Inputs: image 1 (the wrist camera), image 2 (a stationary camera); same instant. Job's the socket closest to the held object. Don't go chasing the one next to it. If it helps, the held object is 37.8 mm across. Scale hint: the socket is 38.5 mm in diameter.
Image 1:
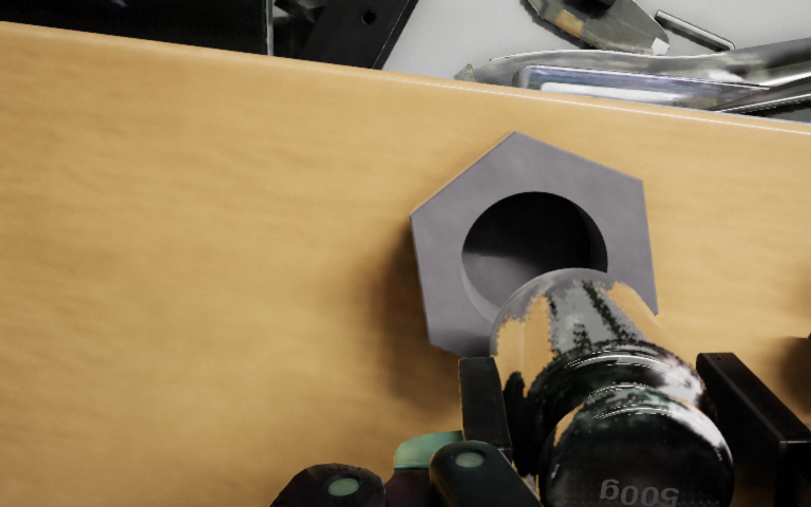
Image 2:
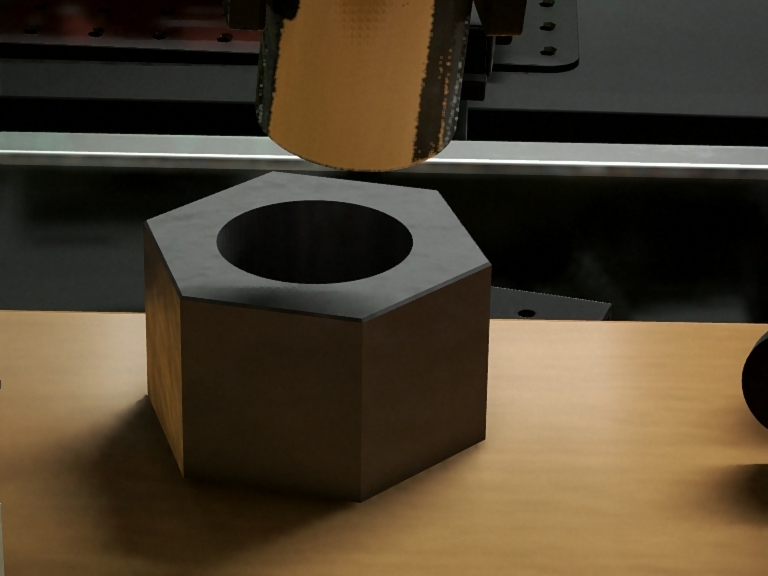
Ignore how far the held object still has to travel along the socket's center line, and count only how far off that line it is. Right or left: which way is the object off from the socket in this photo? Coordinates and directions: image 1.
It's off to the right.

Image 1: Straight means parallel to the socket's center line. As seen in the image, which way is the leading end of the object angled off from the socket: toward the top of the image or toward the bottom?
top

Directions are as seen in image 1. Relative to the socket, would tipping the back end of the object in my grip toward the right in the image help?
No

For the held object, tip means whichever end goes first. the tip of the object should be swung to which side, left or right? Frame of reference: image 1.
right

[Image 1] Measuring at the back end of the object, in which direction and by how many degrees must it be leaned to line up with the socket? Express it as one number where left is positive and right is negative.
+4°

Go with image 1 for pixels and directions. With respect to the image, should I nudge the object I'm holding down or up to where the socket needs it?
up

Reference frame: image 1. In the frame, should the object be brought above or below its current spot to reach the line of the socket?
Above
